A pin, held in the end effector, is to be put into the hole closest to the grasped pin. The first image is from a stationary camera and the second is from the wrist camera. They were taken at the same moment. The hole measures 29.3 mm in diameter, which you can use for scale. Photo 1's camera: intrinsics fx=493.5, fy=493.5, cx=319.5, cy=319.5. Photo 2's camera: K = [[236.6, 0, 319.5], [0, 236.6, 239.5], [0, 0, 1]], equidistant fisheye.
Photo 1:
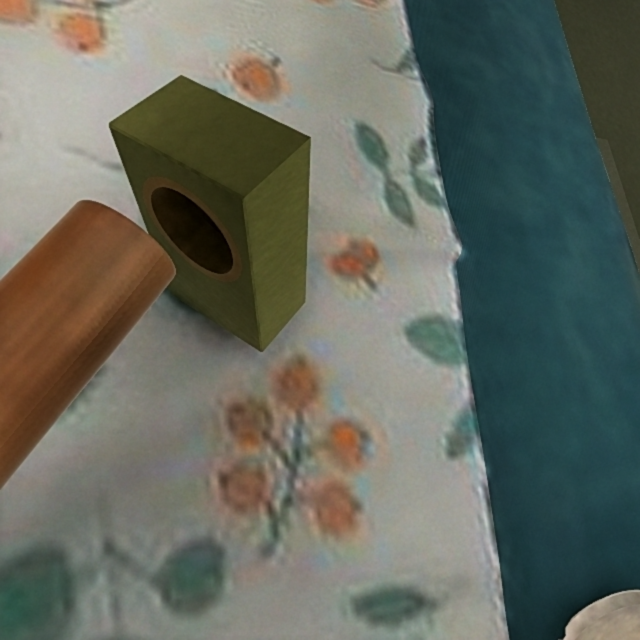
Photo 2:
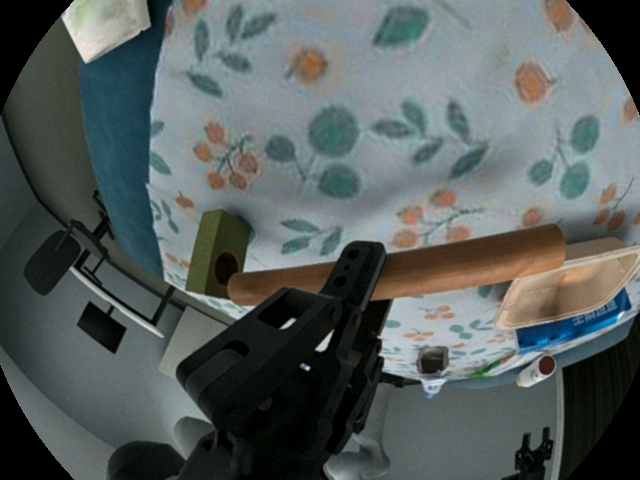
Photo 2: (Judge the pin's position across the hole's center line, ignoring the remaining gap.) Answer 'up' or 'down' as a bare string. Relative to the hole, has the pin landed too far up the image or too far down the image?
down
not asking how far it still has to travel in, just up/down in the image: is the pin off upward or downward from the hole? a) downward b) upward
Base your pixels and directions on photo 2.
a
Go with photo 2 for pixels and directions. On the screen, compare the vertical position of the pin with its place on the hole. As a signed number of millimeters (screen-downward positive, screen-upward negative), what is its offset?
+15.7 mm
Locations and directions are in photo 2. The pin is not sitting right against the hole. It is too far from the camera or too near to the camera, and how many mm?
Too near to the camera, by 4.8 mm.
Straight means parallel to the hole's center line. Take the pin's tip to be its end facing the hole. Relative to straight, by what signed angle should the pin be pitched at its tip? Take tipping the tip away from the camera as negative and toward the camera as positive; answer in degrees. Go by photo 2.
+5°
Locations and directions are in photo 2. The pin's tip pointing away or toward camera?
away
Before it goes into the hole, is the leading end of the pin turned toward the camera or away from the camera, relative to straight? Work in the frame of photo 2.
away
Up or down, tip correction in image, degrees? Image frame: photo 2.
Up 7°
